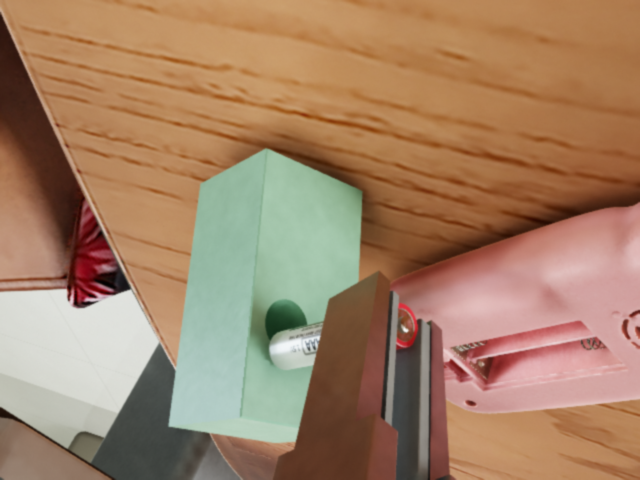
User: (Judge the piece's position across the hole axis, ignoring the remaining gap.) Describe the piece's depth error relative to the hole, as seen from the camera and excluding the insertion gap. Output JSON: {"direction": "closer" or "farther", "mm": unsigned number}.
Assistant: {"direction": "closer", "mm": 4}

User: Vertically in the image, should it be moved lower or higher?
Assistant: Higher
